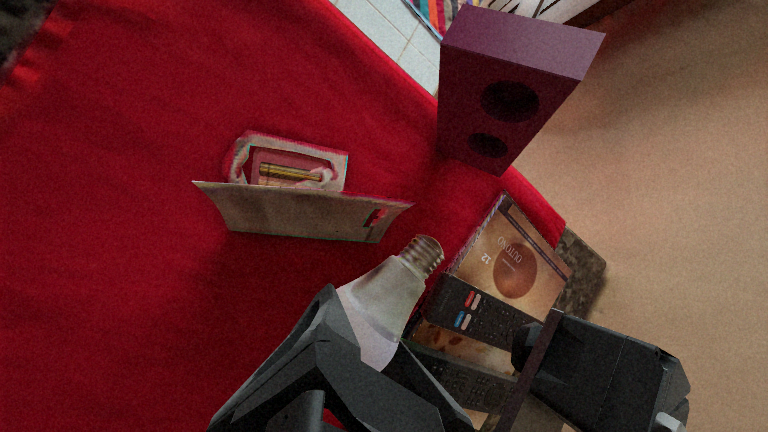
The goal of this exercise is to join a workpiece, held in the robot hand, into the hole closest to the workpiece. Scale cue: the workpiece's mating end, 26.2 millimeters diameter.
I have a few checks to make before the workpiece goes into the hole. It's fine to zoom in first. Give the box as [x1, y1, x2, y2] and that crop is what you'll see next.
[260, 30, 630, 400]
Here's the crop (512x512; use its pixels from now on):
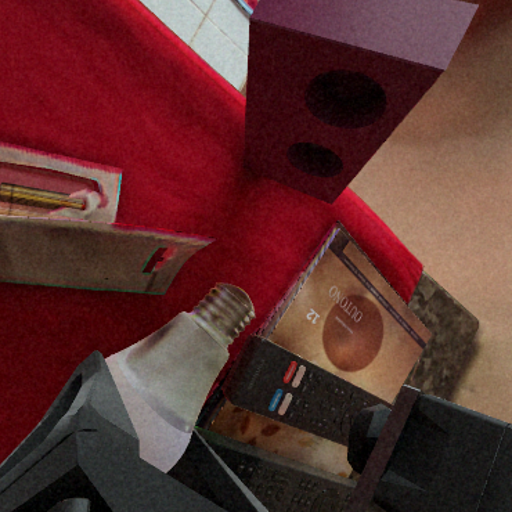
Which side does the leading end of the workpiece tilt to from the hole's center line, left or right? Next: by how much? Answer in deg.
13° right
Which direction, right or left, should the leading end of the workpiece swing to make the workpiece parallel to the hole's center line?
Left
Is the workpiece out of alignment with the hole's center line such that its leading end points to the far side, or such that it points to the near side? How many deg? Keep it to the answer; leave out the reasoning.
5° to the far side
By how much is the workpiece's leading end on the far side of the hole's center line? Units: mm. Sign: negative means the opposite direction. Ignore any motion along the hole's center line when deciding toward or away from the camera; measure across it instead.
0
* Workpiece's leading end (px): (242, 291)
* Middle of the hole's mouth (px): (313, 160)
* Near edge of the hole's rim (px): (321, 145)
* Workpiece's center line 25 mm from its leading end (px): (210, 327)
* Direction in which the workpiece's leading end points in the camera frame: [0.68, -0.72, 0.09]
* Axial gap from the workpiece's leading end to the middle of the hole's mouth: 80 mm
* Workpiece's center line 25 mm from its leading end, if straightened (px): (219, 334)
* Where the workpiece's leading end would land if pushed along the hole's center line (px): (313, 160)
